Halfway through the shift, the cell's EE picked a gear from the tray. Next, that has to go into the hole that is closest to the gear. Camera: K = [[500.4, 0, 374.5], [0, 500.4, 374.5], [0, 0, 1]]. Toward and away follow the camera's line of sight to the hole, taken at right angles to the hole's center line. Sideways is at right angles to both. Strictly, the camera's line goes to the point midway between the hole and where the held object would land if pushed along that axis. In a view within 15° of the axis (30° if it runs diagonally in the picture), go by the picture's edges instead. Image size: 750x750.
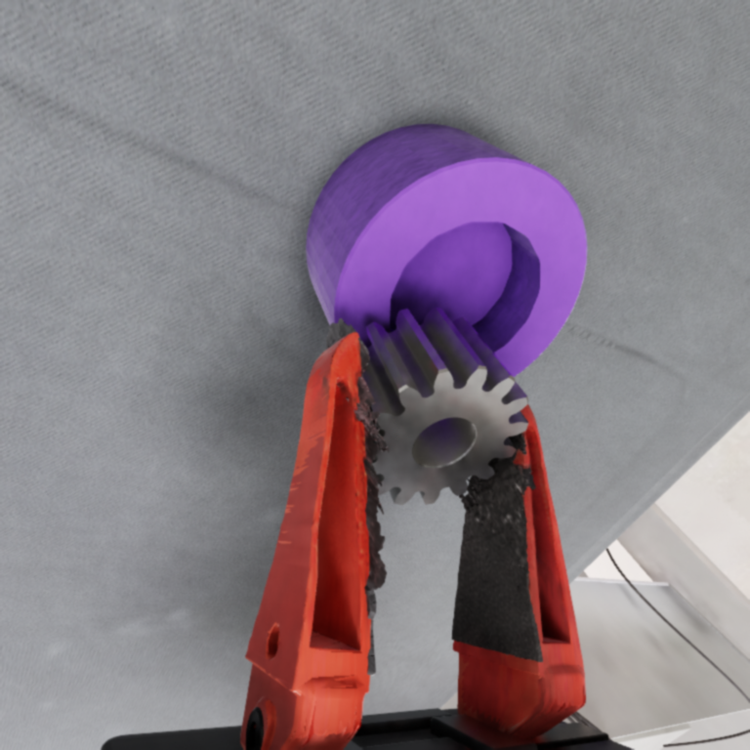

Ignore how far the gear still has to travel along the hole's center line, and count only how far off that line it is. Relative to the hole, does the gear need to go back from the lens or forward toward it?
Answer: Forward toward the lens, 3.8 mm.
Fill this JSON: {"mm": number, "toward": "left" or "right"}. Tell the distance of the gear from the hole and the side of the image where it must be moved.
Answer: {"mm": 23.9, "toward": "right"}
